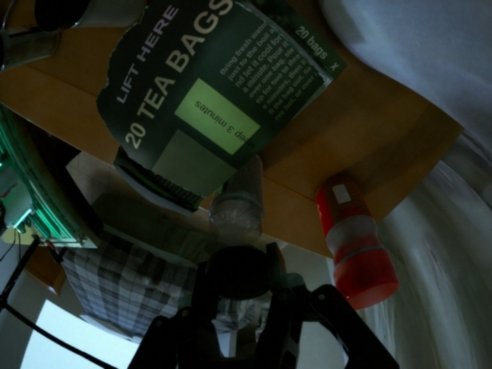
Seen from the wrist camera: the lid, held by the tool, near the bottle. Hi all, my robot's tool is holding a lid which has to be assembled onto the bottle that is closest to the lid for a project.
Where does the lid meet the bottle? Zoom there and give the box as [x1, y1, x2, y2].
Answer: [170, 160, 300, 290]
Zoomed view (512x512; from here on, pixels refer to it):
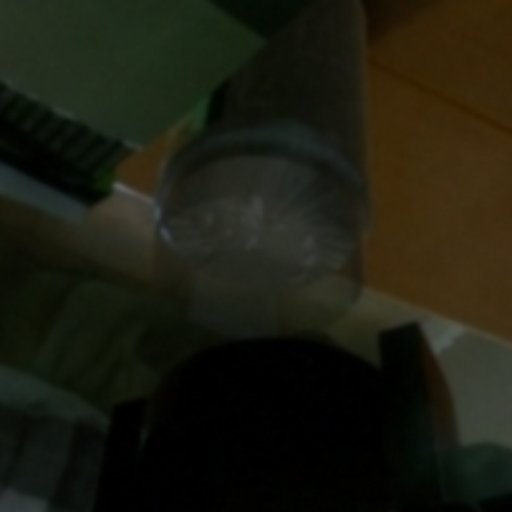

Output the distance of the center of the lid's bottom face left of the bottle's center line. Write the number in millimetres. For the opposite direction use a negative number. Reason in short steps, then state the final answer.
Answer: Leading end at (276, 427), bottle at (261, 229)
Gap along the axis ≈ 37.0 mm
Pushed straight on, it lands at (287, 270)
Its miss has a component of 29.6 px right
Scale that way ≈ 5.09 px/mm
Offset = 29.6 / 5.09 = 5.8 mm
So: -5.8

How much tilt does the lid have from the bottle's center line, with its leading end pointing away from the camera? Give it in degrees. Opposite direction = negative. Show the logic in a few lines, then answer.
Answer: Leading end at (276, 427)
10 mm back along its center line: (275, 473)
If it were straight, that would be at (273, 477)
The difference has a component of 4.0 px towards the camera
At about 2.73 px/mm, that's 4.0 / 2.73 = 1.5 mm
Its tail end leans asin(1.5 / 10) = 9° that way, so its leading end points away from the camera
So: 9

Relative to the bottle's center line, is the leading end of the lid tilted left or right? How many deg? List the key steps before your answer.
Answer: Leading end at (276, 427)
10 mm back along its center line: (275, 473)
If it were straight, that would be at (273, 477)
The difference has a component of 1.6 px right
At about 6.1 px/mm, that's 1.6 / 6.1 = 0.3 mm
Its tail end leans asin(0.3 / 10) = 2° that way, so its leading end points left
So: Left, 2°

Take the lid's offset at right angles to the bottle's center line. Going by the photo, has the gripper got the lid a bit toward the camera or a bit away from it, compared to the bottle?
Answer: A bit away from the camera, 11.3 mm.

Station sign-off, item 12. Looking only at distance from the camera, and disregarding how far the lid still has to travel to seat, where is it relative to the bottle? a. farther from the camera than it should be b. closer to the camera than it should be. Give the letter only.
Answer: a
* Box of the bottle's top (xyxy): [166, 155, 358, 291]
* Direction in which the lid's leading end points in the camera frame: [0.00, -0.47, 0.88]
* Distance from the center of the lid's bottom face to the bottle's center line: 12.7 mm
